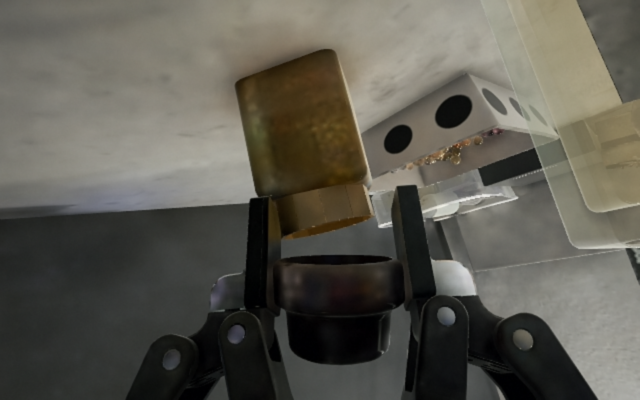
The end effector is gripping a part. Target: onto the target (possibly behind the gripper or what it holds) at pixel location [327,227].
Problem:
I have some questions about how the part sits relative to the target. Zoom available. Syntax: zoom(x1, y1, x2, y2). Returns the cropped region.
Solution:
zoom(240, 170, 460, 390)
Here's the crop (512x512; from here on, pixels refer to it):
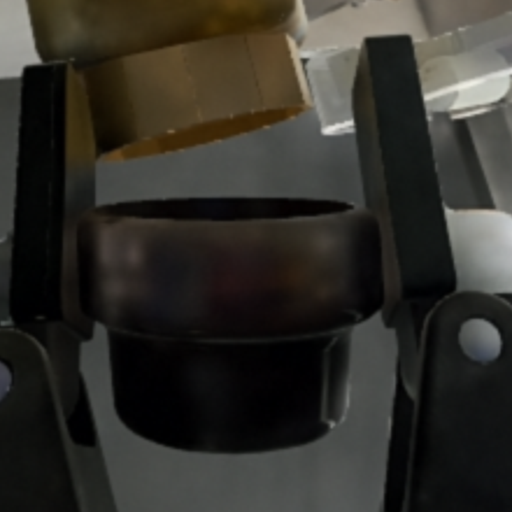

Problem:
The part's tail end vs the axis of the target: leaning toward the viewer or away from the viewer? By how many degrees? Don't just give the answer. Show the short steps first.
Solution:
If it were straight, the part would be seen about 90° from end-on
It's seen about 95° from end-on
Its tail end leans 95 - 90 = 5° away from the viewer, so its leading end points toward the viewer
=> 5 degrees away

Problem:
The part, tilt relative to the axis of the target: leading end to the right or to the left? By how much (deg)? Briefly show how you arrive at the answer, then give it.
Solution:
Leading end at (225, 206)
30 mm back along its center line: (228, 408)
If it were straight, that would be at (276, 408)
The difference has a component of 46.8 px to the left
At about 6.77 px/mm, that's 46.8 / 6.77 = 6.9 mm
Its tail end leans asin(6.9 / 30) = 13° that way, so its leading end points to the right
=> 13 degrees right
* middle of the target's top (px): (204, 134)
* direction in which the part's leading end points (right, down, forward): [-0.01, -1.00, 0.08]
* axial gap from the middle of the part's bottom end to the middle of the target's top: 12.8 mm
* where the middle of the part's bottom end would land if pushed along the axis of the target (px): (205, 125)
